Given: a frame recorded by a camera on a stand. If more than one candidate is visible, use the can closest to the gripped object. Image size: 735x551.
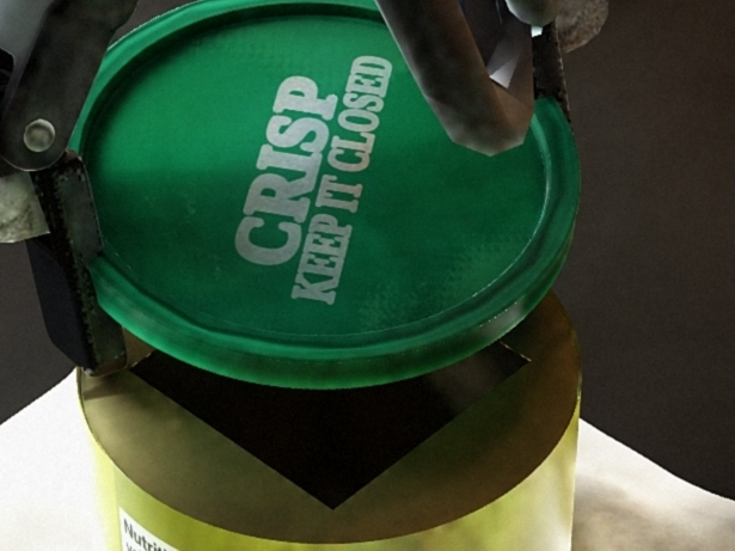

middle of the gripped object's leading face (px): [313, 190]
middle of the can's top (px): [328, 363]
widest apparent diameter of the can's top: 500 px
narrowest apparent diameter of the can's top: 338 px
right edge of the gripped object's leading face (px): [574, 194]
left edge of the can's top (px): [75, 368]
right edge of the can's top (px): [580, 358]
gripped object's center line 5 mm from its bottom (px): [314, 169]
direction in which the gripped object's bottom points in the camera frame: [-0.04, 0.70, 0.71]
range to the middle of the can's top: 44.4 cm
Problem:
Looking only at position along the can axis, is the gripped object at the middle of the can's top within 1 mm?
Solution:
no
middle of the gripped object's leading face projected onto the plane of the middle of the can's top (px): [315, 278]
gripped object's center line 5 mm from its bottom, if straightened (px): [313, 166]
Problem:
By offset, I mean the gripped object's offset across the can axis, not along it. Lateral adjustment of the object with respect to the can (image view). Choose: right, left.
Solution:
Right
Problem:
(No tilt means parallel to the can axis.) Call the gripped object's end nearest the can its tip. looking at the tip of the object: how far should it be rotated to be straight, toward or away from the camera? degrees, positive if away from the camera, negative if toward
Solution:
-7°
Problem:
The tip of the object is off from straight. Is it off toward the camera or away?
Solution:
away
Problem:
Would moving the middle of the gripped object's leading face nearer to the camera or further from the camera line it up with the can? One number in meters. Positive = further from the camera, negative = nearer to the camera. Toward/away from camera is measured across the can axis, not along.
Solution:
-0.0215
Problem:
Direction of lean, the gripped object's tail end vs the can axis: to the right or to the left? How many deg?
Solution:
3 degrees right
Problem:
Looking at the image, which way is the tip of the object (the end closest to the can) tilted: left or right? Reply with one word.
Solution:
left
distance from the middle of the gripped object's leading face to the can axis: 0.0216 m
